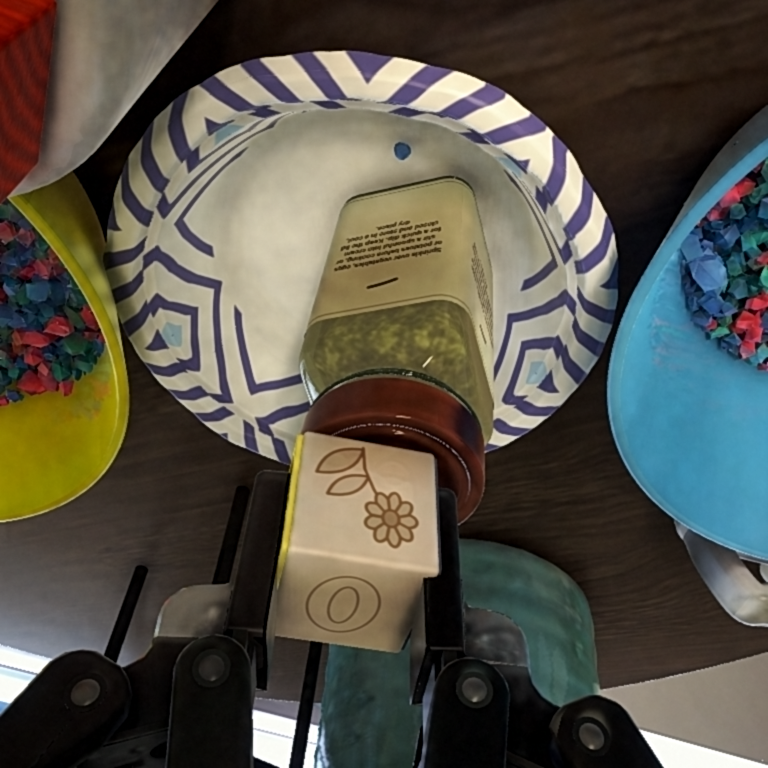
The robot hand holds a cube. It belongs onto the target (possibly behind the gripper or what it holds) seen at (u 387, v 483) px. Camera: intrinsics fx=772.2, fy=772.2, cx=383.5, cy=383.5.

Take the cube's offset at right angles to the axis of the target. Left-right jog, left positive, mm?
-7.3 mm
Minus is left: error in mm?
-7.3 mm
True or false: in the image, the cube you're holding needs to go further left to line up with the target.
False
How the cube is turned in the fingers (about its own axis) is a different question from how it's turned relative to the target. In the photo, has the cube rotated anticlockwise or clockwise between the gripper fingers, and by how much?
It has rotated 7.0° clockwise between the fingers.
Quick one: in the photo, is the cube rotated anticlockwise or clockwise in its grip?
It's rotated clockwise in its grip.
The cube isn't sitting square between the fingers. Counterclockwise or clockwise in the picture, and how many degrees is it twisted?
Clockwise, 7.0°
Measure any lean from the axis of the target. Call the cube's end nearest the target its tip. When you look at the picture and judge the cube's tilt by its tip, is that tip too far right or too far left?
The tip is too far left.
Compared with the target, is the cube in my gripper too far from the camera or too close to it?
It's too close to the camera.
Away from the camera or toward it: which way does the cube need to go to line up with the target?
away
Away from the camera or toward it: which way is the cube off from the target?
toward
